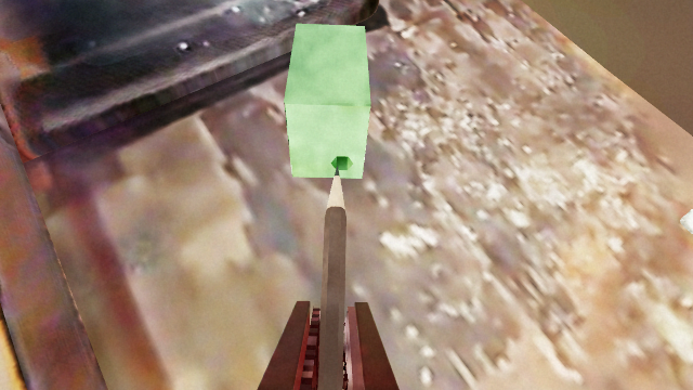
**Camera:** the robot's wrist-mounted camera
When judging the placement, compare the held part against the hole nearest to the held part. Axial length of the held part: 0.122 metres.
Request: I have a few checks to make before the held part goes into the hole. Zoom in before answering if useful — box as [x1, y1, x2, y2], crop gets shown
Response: [280, 130, 390, 240]
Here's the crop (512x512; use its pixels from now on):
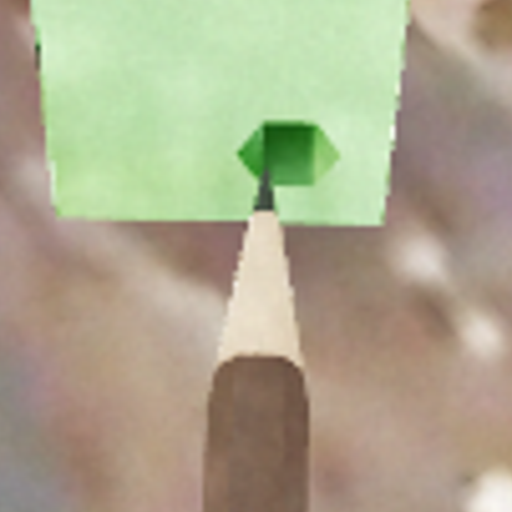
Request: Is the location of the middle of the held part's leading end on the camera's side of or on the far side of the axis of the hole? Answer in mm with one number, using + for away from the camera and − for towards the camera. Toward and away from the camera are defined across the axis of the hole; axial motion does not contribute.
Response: -1.8
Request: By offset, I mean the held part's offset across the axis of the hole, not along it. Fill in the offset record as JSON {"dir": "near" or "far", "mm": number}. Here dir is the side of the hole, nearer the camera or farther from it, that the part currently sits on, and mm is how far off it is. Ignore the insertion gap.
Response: {"dir": "near", "mm": 1.8}
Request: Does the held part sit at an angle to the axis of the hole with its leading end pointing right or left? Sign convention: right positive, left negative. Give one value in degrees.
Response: 1
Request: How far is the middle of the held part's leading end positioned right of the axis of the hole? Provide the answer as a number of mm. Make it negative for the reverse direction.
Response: -1.7
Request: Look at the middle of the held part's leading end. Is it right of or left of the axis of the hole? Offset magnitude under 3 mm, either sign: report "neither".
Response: neither
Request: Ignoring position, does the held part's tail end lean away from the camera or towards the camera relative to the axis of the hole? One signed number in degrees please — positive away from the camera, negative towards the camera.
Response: 15
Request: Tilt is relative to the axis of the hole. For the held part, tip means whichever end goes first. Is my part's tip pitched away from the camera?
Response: No.
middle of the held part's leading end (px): [266, 170]
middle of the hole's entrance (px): [288, 154]
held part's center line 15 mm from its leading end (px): [259, 354]
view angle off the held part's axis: 62°
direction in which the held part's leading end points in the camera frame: [0.02, -0.92, 0.40]
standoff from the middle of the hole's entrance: 3.3 mm
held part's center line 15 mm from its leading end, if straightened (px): [264, 327]
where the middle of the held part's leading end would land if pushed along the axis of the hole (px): [266, 138]
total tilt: 15°
